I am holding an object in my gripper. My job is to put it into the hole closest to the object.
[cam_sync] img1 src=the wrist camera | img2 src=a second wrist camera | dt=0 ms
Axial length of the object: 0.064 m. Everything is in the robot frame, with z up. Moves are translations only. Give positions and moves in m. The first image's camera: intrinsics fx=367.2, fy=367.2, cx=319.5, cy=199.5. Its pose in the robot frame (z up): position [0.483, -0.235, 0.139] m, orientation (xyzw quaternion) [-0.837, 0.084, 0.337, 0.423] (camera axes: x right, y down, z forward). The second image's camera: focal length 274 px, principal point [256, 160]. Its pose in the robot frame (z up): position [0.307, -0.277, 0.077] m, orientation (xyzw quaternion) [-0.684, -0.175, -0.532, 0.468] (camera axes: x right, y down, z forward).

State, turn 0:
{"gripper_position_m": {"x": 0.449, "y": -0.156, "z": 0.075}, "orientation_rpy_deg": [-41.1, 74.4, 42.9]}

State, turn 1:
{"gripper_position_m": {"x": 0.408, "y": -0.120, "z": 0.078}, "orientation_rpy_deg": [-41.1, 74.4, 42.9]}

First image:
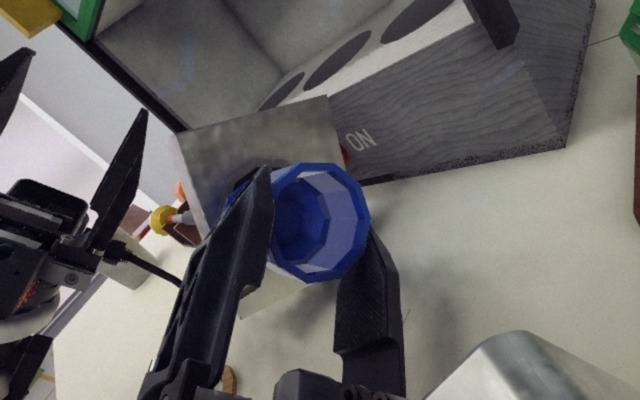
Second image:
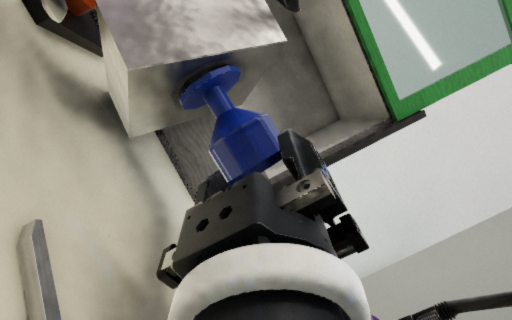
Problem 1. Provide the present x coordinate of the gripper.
0.408 m
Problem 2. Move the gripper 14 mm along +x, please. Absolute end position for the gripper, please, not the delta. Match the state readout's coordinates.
{"x": 0.422, "y": -0.120, "z": 0.078}
